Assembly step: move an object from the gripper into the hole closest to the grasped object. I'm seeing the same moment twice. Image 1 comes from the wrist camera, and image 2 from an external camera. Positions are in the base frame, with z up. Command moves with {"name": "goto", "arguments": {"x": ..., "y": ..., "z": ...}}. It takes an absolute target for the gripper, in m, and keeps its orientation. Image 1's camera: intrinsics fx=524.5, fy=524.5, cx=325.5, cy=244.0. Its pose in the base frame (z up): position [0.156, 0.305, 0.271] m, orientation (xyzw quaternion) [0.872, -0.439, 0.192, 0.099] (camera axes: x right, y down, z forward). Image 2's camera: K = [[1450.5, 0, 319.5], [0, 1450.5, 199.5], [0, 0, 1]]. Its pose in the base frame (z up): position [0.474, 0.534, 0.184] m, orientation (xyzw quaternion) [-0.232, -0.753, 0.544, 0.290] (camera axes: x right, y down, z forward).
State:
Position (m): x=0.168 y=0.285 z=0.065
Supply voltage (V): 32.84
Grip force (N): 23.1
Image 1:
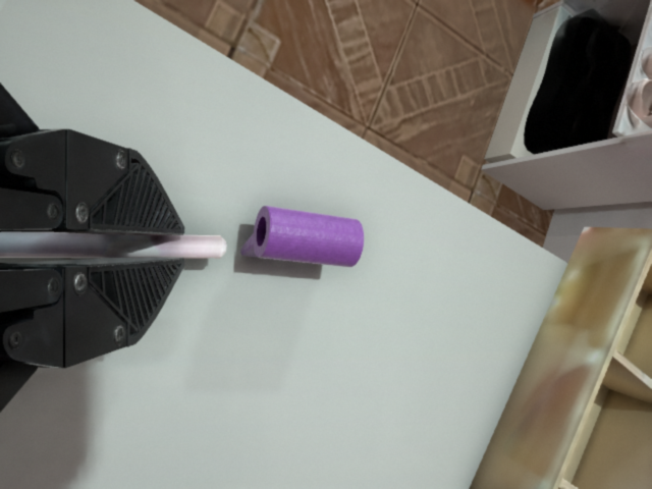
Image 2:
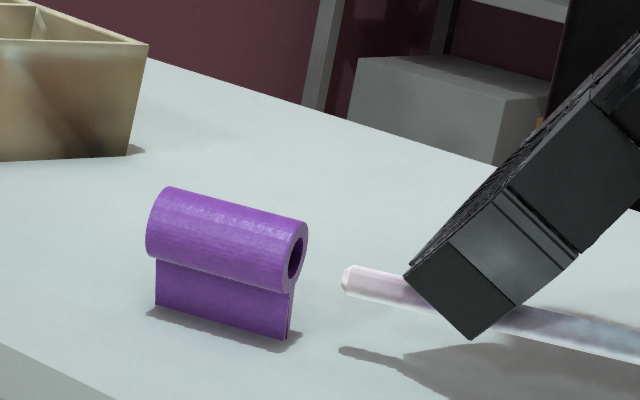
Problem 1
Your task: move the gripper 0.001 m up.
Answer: {"name": "goto", "arguments": {"x": 0.168, "y": 0.285, "z": 0.066}}

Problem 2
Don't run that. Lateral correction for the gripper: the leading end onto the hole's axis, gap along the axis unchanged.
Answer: {"name": "goto", "arguments": {"x": 0.175, "y": 0.289, "z": 0.069}}
